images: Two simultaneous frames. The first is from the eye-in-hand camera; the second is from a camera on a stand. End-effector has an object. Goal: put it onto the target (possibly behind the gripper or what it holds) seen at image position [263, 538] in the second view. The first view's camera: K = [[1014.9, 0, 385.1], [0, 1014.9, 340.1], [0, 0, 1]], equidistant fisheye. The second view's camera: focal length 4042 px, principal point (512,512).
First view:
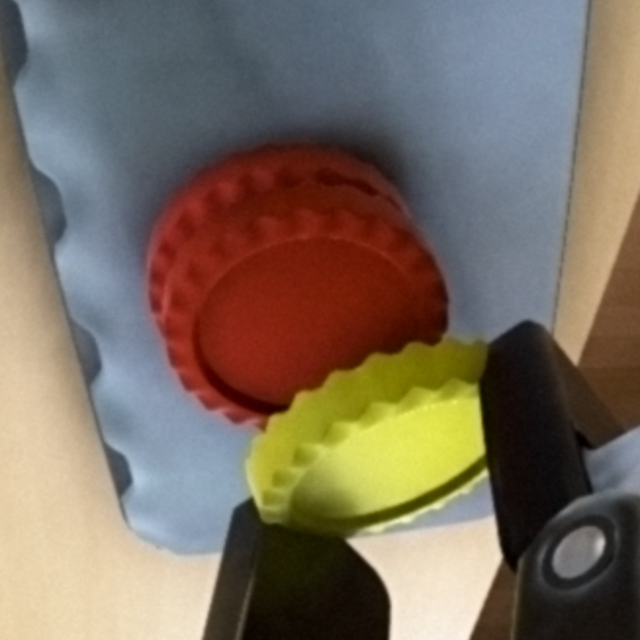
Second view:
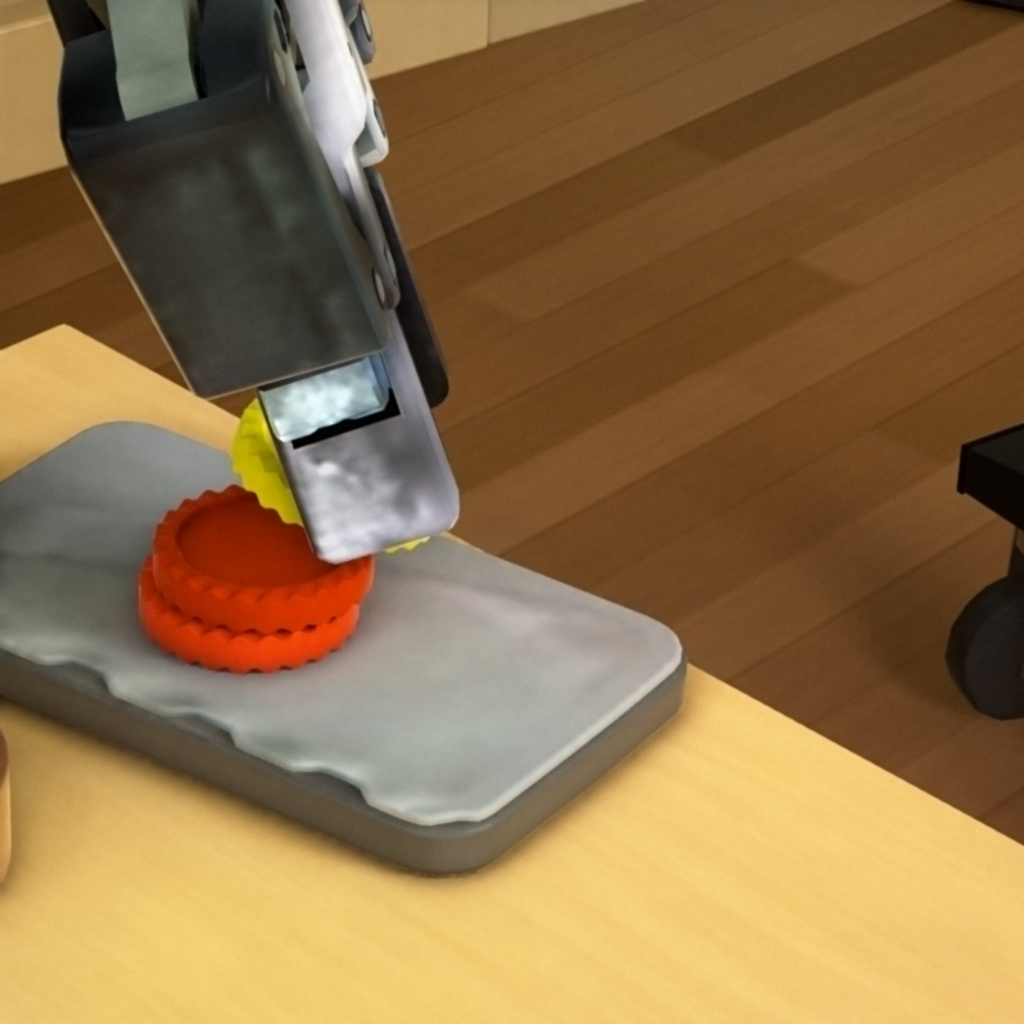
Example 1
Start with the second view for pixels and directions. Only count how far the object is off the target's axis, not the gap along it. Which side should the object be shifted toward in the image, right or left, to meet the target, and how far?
Left, 9.8 mm
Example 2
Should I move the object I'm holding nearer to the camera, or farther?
I should move it nearer.
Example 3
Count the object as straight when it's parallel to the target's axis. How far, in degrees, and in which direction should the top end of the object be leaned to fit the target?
19° to the left
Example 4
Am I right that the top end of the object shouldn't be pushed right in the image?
Yes
